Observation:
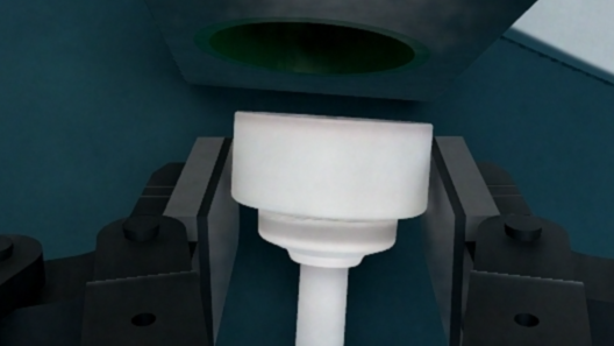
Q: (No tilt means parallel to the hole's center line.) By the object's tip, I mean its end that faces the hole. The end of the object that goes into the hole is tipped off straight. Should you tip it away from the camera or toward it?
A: away
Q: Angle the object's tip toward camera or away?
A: away
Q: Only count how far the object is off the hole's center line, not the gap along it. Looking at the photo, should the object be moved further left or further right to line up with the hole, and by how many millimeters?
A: Further left, 4.7 mm
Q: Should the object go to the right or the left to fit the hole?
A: It should go to the left.
